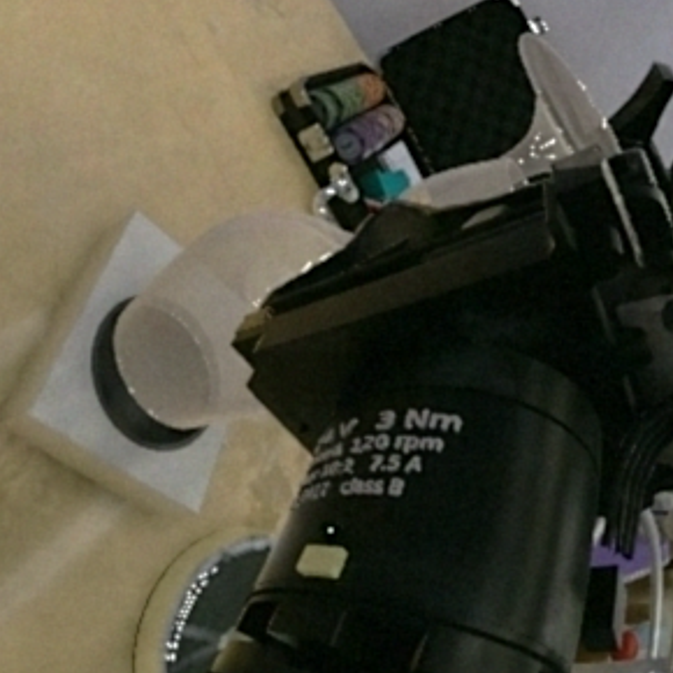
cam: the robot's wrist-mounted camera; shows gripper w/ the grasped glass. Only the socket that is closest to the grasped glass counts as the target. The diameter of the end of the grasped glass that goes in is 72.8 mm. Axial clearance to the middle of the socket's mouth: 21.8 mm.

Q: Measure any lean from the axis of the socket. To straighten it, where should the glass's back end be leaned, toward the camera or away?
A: It should be leaned toward the camera.
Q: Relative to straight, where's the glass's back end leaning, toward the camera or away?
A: It's leaning away from the camera.
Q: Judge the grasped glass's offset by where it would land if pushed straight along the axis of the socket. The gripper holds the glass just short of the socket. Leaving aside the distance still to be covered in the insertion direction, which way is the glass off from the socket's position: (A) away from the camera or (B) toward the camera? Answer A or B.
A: B
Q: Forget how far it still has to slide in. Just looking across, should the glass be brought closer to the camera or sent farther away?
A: farther away
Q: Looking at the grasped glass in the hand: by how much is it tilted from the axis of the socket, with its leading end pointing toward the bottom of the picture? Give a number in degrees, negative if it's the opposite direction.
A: 9
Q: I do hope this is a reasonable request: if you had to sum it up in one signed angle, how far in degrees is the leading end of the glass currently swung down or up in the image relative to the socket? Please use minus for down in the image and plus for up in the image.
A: -9°
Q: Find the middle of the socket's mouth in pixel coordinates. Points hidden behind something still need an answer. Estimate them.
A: (160, 371)
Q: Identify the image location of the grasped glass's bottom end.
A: (166, 363)
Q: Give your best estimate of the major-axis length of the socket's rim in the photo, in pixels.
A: 146 px
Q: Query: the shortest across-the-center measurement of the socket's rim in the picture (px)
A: 115 px
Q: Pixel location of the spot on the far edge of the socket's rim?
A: (210, 355)
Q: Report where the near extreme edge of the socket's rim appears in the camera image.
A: (101, 390)
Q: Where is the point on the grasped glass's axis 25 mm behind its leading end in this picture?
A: (206, 341)
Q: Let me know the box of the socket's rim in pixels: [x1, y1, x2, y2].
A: [96, 301, 214, 445]
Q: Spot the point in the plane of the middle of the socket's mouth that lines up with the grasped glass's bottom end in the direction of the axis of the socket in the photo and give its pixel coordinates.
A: (139, 372)
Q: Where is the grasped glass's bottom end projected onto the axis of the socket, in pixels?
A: (188, 363)
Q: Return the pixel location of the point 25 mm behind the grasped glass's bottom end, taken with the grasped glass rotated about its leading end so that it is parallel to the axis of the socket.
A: (202, 352)
